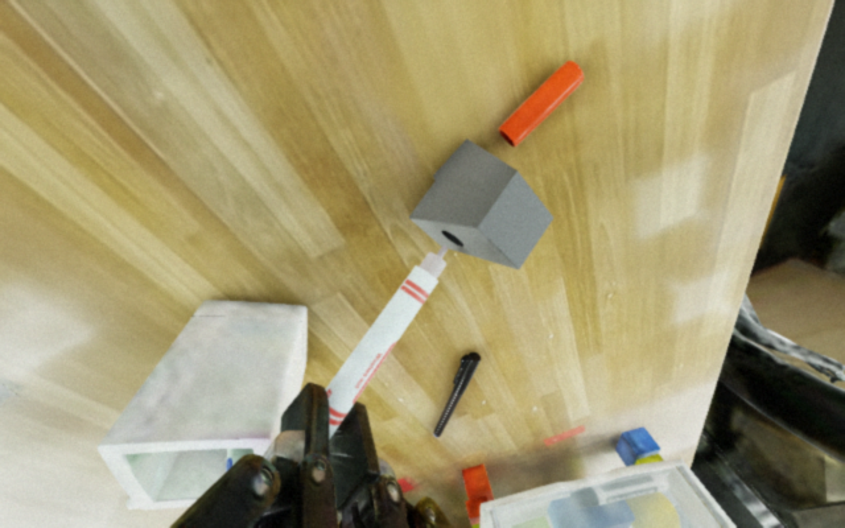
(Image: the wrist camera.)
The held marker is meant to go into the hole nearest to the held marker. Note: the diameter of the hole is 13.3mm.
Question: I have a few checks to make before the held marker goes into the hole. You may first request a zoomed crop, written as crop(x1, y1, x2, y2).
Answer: crop(370, 200, 510, 340)
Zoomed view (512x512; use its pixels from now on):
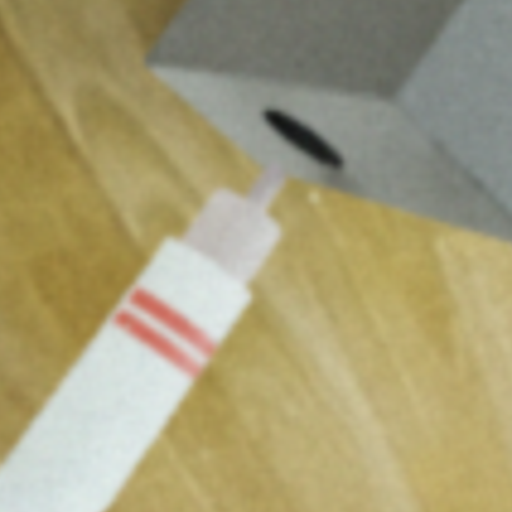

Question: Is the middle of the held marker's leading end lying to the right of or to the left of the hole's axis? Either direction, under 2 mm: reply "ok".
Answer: ok

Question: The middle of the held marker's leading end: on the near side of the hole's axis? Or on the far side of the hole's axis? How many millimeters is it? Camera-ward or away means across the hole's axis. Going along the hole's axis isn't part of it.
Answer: Unclear from this view: probably between 5.0 mm to the near side and 8.0 mm to the far side. I'd look again from closer, or from another side.
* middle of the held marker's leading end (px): (281, 166)
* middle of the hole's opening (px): (303, 138)
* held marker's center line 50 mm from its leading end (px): (67, 467)
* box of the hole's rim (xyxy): [263, 108, 344, 168]
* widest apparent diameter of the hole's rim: 98 px
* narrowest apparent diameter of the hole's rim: 22 px
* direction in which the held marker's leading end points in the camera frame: [0.58, -0.80, 0.15]

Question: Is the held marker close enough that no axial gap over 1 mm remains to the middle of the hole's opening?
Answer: no
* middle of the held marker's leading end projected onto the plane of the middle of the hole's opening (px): (298, 141)
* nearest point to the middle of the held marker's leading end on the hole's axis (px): (285, 164)
